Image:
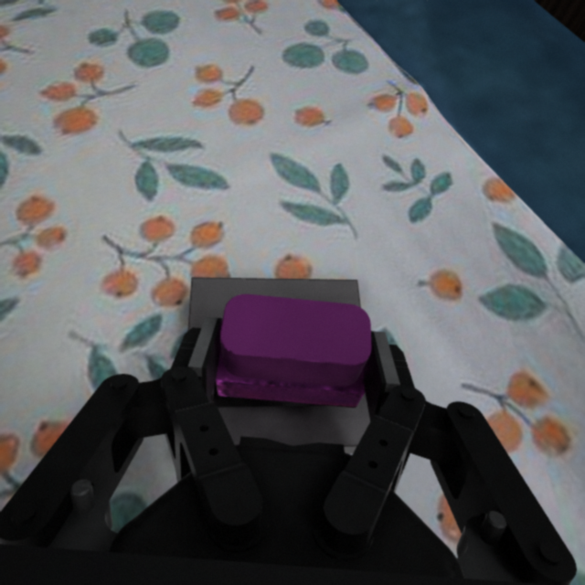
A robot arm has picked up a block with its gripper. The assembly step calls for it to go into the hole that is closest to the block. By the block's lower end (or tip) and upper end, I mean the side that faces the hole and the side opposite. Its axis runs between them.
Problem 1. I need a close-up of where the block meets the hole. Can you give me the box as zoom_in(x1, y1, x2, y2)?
zoom_in(150, 270, 390, 510)
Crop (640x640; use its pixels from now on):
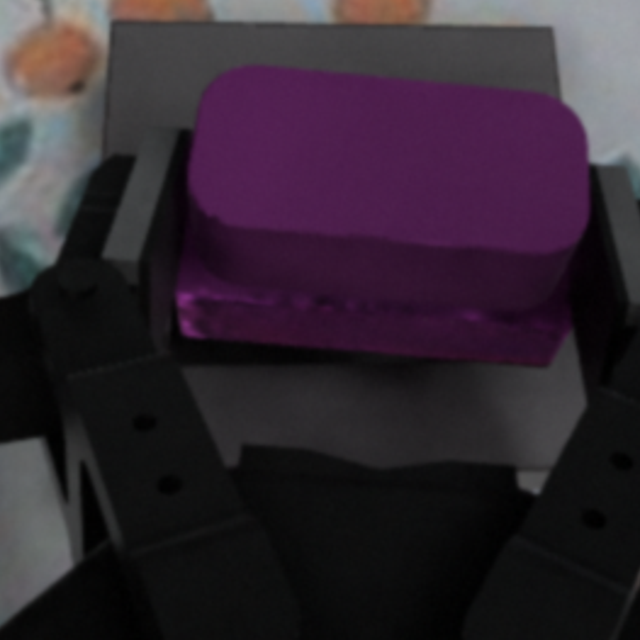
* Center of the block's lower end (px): (372, 265)
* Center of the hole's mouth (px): (345, 272)
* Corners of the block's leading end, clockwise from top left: (206, 169), (548, 201), (550, 369), (179, 335)
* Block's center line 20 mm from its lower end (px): (381, 216)
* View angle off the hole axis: 17.6°
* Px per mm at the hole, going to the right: 5.3
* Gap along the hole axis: 14 mm
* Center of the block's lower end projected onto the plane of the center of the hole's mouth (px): (365, 287)
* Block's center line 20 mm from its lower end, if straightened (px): (384, 228)

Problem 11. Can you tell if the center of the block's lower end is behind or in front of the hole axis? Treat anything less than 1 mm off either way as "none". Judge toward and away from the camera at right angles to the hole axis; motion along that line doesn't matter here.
In front

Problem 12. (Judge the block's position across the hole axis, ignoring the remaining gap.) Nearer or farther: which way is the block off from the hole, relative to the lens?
Nearer

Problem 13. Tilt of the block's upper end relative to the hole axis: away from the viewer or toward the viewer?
Away

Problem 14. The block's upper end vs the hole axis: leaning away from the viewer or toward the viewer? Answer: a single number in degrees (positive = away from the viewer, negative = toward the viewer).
5.4

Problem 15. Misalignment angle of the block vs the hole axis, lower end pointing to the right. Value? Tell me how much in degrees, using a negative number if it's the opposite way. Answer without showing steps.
3.1

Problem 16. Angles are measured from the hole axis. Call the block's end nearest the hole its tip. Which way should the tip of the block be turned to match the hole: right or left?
Left

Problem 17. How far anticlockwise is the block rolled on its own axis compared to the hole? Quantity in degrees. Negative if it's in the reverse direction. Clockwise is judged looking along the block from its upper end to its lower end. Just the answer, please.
-6.6

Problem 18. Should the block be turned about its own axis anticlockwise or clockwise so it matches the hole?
Anticlockwise
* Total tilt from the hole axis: 6.2°
